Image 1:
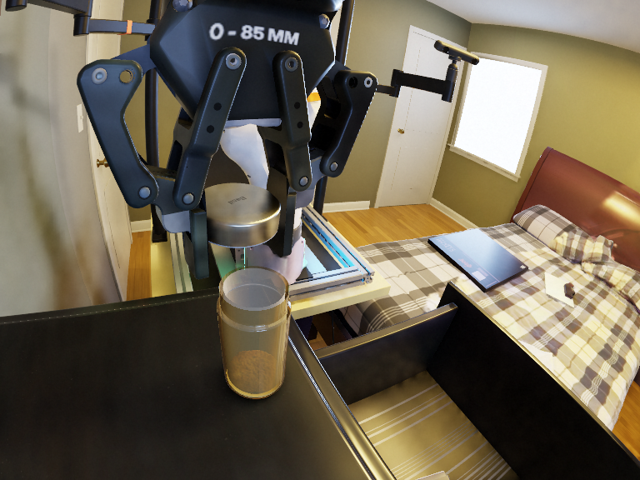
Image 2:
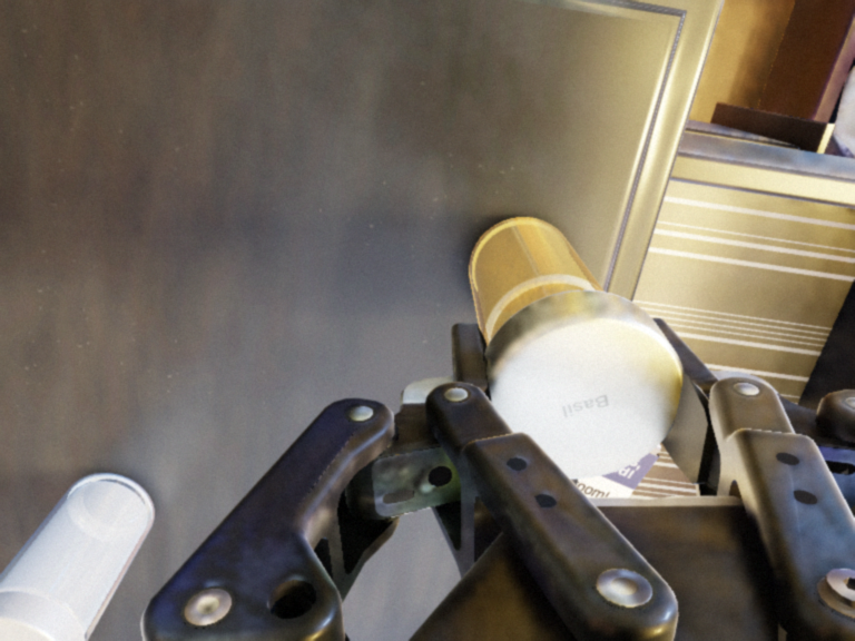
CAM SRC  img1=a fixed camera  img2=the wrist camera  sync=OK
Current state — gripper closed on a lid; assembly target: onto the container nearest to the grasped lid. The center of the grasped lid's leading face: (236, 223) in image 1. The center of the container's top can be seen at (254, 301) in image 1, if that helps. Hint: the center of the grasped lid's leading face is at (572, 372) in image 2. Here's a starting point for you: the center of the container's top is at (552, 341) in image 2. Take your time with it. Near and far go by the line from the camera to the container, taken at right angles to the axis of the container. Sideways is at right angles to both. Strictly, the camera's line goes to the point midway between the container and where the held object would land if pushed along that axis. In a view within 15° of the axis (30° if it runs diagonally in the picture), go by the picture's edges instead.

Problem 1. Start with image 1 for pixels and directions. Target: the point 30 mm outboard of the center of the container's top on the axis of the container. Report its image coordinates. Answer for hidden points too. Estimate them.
(254, 258)
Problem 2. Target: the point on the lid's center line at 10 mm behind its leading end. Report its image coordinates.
(237, 206)
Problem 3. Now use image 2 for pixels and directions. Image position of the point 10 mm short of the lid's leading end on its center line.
(581, 397)
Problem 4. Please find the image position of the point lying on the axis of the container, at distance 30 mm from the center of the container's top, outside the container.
(574, 390)
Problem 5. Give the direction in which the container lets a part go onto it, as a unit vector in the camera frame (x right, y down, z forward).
[-0.01, -0.41, 0.91]
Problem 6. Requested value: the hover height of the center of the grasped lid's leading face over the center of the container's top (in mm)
45 mm
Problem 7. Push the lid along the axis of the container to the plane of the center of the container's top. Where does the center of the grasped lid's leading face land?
(540, 301)
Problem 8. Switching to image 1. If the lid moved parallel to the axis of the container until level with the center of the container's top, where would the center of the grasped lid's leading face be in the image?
(236, 290)
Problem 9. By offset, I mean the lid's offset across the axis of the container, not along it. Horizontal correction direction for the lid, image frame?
right
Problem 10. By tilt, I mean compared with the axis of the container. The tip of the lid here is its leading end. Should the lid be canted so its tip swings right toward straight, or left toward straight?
Right
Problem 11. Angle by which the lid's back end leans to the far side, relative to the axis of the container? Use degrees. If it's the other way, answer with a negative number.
-4
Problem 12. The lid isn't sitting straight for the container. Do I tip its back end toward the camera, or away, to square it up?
Away
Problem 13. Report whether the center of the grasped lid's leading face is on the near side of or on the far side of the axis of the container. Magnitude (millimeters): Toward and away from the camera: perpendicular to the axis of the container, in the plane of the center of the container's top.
Far side, 10 mm
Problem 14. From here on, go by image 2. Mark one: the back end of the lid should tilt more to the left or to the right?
right
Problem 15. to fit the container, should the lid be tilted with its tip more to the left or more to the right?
left
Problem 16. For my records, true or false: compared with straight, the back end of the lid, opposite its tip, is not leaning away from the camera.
False
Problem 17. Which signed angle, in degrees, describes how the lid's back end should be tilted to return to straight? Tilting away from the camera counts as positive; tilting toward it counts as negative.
-4°
